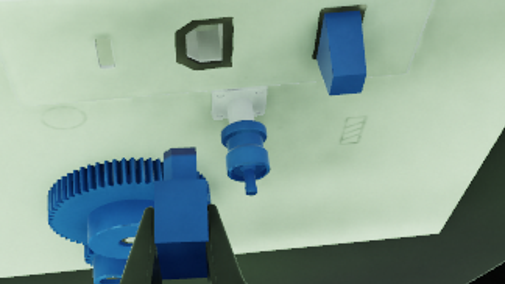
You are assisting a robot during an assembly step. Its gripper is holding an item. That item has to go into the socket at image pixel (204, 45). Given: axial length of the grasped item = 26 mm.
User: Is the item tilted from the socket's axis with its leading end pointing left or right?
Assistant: right

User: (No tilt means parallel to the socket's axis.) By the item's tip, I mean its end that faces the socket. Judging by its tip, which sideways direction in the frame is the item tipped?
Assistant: Right

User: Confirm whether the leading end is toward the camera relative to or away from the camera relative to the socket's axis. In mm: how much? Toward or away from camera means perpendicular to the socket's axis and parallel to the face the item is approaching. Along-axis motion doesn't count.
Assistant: toward, 0.7 mm

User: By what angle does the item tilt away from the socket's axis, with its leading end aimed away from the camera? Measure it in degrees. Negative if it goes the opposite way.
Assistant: 4

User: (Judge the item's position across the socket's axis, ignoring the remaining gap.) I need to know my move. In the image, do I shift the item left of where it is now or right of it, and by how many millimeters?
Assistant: Right of it, 9.7 mm

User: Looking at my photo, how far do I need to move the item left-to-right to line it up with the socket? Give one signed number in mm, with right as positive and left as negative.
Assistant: +9.7 mm

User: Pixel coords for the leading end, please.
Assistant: (180,165)

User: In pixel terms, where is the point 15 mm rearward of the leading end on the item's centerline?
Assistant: (181,218)

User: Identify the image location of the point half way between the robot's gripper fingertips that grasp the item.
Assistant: (185,224)

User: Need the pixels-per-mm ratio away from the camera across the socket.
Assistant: 2.1

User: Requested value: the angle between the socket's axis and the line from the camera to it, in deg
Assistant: 55 degrees

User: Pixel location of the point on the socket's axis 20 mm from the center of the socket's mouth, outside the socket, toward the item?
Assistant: (211,108)

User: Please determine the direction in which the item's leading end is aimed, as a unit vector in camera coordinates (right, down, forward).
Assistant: [-0.06, -0.85, 0.52]

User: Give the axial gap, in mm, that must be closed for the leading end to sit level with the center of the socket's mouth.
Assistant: 36.1 mm

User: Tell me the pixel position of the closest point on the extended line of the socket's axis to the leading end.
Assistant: (218,162)
